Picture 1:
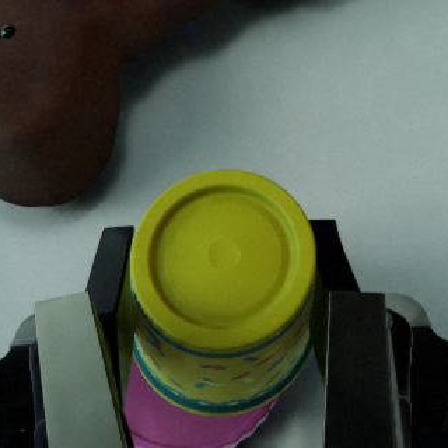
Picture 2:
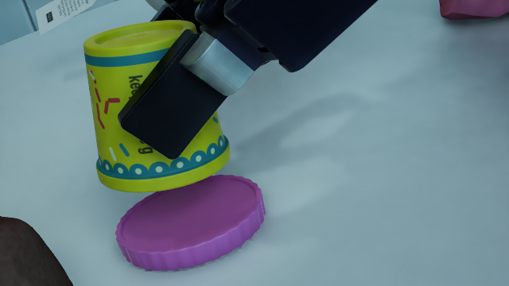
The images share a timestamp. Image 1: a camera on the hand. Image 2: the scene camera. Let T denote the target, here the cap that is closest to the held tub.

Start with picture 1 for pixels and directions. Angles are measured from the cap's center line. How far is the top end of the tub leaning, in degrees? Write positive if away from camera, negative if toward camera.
-7°
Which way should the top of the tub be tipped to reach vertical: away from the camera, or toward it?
away
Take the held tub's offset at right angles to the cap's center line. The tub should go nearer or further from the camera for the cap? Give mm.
Nearer, 1.8 mm.
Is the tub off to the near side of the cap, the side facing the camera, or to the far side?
far
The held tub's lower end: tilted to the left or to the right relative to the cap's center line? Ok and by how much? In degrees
right, 1°
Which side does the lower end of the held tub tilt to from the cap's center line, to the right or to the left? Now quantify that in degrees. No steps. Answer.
right, 1°
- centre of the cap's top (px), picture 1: (190, 347)
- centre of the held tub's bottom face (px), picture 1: (223, 314)
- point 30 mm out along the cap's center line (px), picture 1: (187, 302)
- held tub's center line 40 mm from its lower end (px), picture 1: (224, 263)
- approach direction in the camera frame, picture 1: [-0.07, 0.66, 0.75]
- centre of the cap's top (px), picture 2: (188, 212)
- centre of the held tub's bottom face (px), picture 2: (165, 164)
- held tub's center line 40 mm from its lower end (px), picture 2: (143, 53)
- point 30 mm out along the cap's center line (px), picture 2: (163, 135)
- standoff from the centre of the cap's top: 16.7 mm
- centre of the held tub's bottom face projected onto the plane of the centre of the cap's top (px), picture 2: (178, 205)
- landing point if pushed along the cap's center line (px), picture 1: (223, 338)
